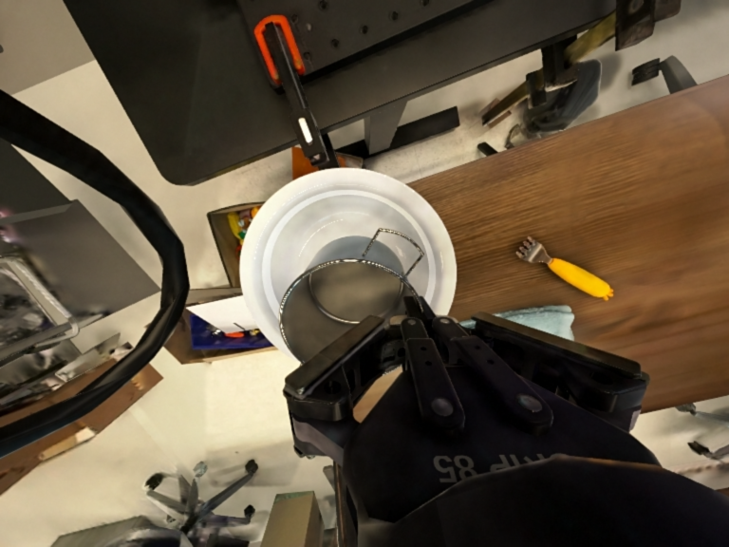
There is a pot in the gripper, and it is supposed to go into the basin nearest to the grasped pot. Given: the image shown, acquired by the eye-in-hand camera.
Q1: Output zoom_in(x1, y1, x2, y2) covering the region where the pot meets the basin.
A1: zoom_in(230, 50, 590, 410)
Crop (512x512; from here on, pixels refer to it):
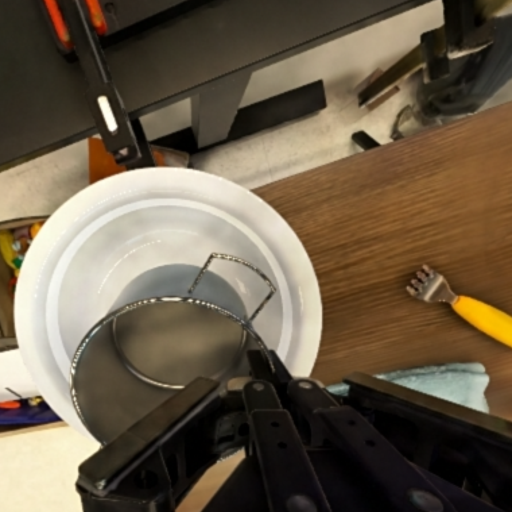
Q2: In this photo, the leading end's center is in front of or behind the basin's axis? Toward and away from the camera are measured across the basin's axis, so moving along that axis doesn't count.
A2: In front
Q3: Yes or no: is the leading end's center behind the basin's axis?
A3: No
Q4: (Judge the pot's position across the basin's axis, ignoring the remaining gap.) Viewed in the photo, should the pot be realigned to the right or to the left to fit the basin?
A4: Left
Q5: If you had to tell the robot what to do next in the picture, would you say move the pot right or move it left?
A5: I'd say move it left.
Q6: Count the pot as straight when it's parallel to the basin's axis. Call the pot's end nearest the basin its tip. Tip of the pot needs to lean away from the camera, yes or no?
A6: Yes
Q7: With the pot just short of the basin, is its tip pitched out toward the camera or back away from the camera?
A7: Out toward the camera
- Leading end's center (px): x=179, y=331
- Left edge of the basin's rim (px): x=22, y=306
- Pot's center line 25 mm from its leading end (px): x=177, y=350
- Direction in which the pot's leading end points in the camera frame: [0.01, -0.40, 0.92]
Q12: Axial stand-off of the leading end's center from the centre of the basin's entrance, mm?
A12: Unclear at this size: about 0 to 14 mm. A closer look would help.
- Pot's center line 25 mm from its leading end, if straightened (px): x=177, y=346
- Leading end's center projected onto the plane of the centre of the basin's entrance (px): x=180, y=326
